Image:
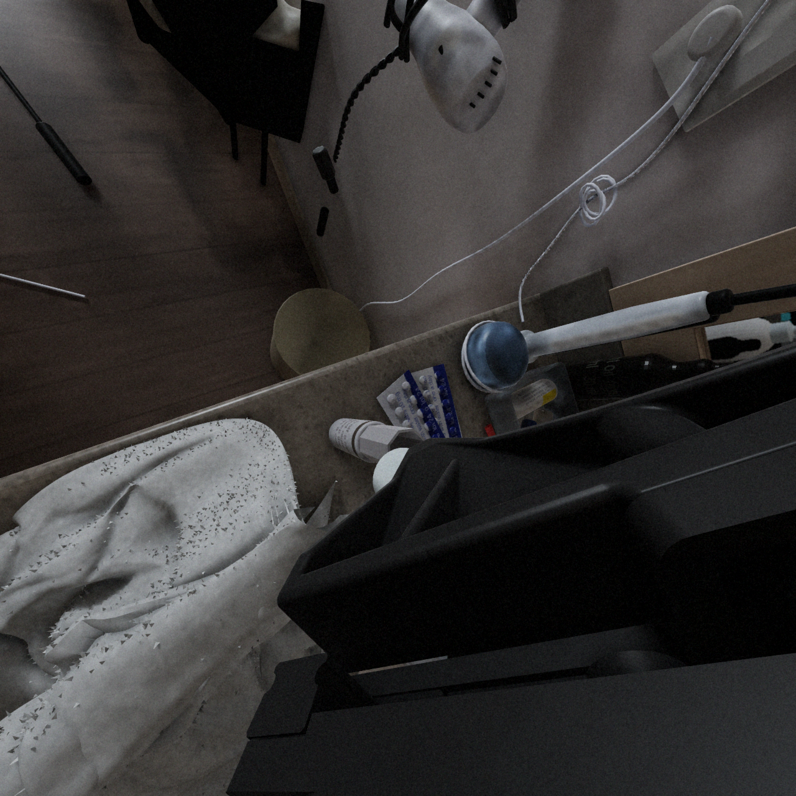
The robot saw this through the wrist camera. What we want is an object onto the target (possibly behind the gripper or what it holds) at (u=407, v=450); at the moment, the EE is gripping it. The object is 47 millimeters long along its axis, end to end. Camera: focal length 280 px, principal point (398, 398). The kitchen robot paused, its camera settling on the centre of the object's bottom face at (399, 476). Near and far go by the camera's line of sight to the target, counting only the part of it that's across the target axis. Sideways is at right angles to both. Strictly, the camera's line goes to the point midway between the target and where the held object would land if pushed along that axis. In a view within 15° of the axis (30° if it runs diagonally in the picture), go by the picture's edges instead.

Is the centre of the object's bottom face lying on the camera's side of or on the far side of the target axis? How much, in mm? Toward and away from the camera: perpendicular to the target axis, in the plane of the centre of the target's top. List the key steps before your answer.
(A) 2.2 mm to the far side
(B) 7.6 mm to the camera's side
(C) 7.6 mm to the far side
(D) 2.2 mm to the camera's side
Leading end at (399, 476), target at (407, 450)
Gap along the axis ≈ 4.3 mm
Pushed straight on, it lands at (395, 475)
Its miss has a component of 3.7 px towards the camera
Scale that way ≈ 1.67 px/mm
Offset = 3.7 / 1.67 = 2.2 mm
Final answer: D
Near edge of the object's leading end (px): (373, 468)
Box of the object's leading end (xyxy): [371, 447, 424, 506]
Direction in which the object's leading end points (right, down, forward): [-0.43, 0.03, 0.90]
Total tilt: 2 degrees
